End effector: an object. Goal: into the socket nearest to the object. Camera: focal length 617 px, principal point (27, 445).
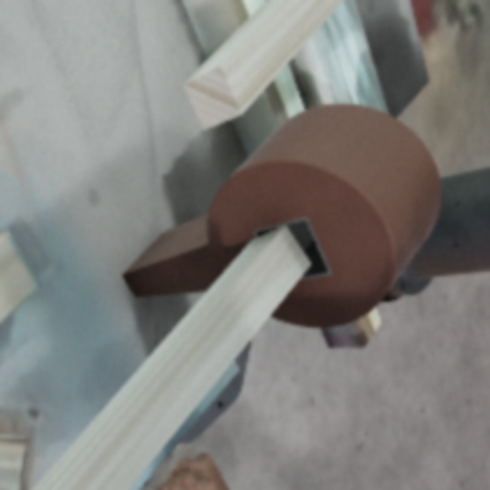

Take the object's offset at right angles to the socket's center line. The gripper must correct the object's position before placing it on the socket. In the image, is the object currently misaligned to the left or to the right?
To the left
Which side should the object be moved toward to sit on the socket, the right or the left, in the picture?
right
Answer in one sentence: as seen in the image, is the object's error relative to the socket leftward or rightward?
Its error is leftward.
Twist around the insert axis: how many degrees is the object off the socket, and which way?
10°, counterclockwise
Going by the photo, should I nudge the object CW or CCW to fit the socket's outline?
Nudge it 10° CW.
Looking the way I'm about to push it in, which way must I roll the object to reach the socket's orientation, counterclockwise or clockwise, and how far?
Clockwise, 10°.
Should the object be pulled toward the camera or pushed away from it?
pulled
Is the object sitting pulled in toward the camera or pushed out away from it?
Pushed out away from the camera, 3 mm.
